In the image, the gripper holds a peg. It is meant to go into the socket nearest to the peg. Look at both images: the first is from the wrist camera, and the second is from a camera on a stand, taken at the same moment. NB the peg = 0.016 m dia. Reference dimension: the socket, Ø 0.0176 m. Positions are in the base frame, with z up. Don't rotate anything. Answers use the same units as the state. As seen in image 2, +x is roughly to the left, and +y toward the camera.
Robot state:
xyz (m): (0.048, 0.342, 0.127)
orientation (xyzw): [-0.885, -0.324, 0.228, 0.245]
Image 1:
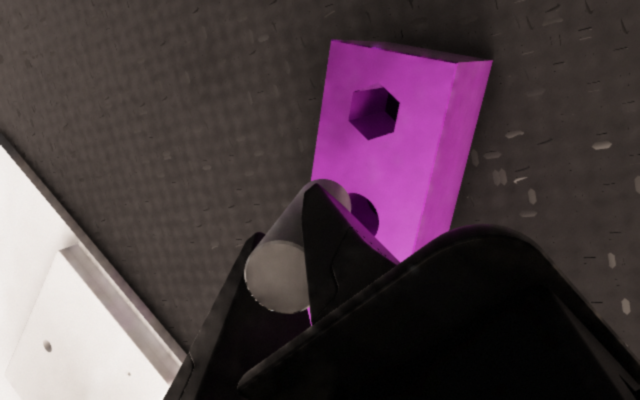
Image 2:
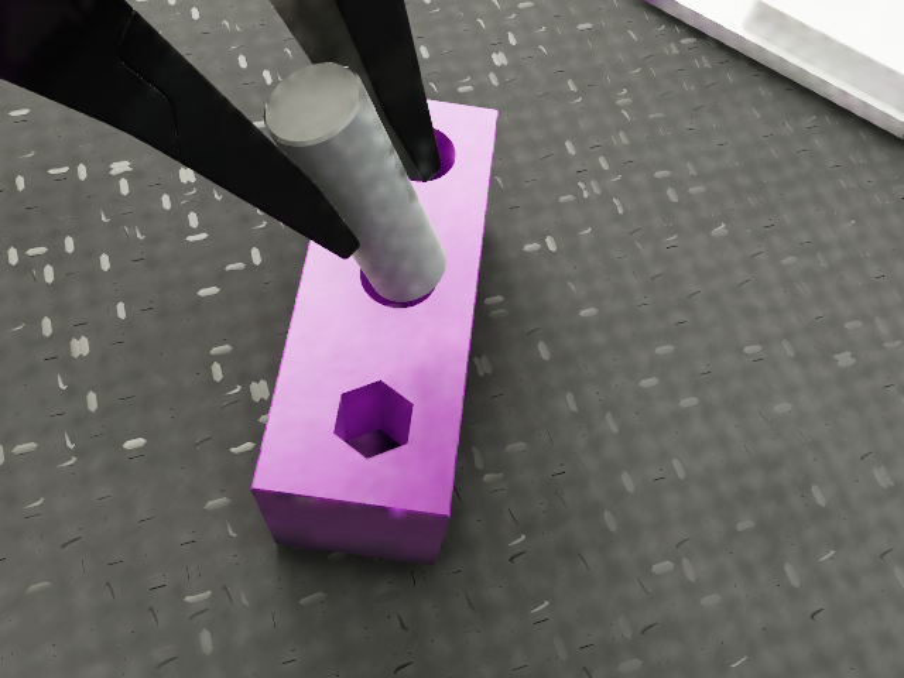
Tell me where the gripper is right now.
(0.048, 0.342, 0.127)

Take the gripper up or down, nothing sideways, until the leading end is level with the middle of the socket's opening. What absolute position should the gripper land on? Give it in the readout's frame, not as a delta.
(0.048, 0.342, 0.109)

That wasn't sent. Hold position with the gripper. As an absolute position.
(0.048, 0.342, 0.127)
